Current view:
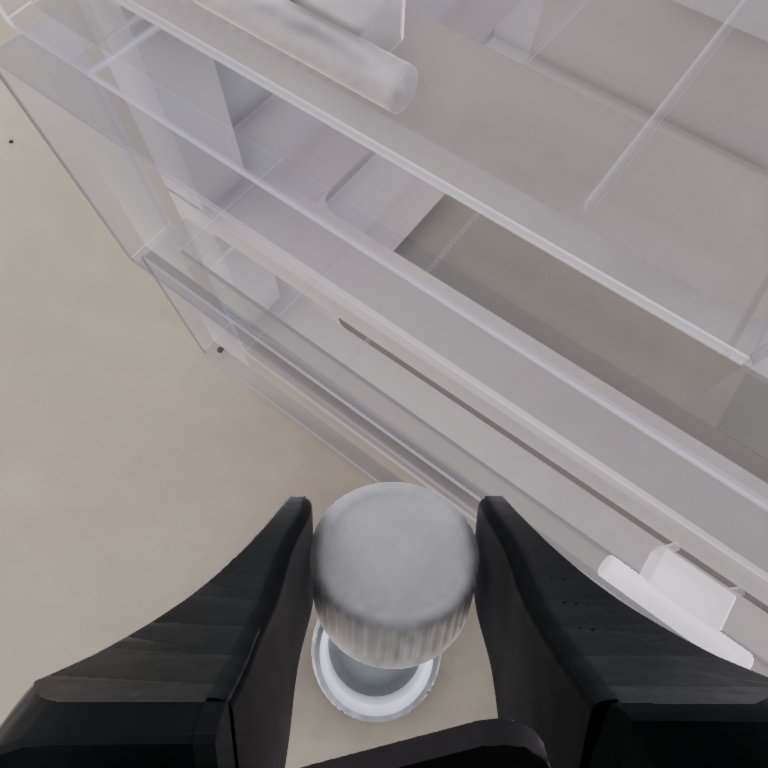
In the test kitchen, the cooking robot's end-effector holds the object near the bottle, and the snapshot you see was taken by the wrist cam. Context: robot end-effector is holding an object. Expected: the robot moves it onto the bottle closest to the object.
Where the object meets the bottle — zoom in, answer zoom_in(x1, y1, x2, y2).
zoom_in(190, 408, 550, 768)
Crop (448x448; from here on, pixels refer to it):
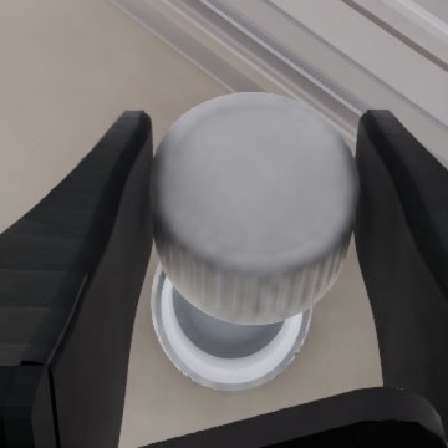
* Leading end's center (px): (251, 226)
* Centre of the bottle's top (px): (232, 301)
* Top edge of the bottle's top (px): (232, 218)
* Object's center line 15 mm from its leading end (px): (254, 180)
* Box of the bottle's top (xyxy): [154, 219, 310, 391]
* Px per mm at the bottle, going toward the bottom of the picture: 5.6
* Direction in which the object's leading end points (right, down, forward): [-0.03, 0.76, 0.65]
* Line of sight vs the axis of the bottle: 2°
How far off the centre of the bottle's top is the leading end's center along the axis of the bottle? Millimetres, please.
Hard to tell from nearly end-on: probably 7 to 24 mm. A look from the side would settle it.
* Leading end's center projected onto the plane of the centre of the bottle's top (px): (248, 231)
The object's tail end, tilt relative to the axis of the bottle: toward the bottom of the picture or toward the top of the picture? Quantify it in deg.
Up, 26°
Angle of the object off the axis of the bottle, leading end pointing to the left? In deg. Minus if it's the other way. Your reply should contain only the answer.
1
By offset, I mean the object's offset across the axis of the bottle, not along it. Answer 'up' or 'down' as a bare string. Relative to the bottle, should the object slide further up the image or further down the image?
down
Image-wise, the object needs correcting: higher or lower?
Lower
